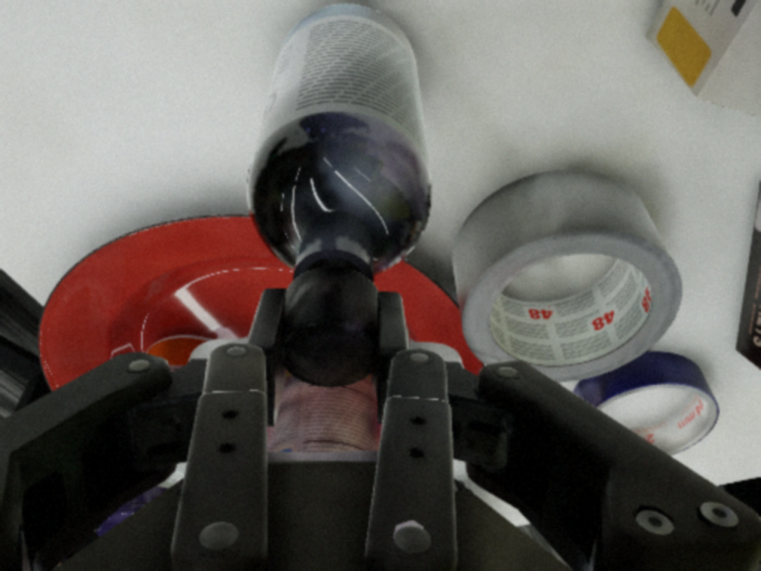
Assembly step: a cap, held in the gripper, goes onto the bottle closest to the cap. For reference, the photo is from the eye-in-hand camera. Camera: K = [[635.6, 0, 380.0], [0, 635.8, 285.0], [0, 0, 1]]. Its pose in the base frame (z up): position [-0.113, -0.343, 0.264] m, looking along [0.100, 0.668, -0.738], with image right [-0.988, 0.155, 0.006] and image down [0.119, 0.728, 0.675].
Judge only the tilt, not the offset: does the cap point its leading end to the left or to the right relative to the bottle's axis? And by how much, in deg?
1.2° left

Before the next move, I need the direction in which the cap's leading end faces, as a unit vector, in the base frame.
[0.02, 0.01, -1.00]

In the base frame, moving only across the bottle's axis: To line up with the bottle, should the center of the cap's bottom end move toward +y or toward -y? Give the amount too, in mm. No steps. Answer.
6 mm -y

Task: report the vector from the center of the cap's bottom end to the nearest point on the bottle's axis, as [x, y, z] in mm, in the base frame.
[-1.4, -6.1, 0.0]

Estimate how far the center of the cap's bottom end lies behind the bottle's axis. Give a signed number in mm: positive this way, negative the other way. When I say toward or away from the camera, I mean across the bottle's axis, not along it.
6

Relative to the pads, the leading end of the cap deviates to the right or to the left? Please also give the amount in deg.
0.1° left

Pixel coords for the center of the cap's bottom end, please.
[332, 301]

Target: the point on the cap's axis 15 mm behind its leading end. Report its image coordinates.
[331, 340]

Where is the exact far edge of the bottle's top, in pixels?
[331, 309]

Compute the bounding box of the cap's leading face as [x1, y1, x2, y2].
[284, 265, 380, 334]

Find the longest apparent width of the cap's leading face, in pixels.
97

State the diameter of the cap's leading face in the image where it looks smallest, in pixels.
70

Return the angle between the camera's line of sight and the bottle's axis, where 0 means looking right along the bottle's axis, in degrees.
42.2

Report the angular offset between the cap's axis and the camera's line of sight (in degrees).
43.0

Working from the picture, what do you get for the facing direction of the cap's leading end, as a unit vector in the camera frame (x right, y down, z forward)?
[-0.03, -0.66, 0.75]

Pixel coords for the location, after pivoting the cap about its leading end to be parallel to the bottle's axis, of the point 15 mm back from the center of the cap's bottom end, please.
[330, 341]

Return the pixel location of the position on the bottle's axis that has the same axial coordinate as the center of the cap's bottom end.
[333, 285]

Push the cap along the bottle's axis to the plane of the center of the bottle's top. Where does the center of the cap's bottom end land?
[333, 296]
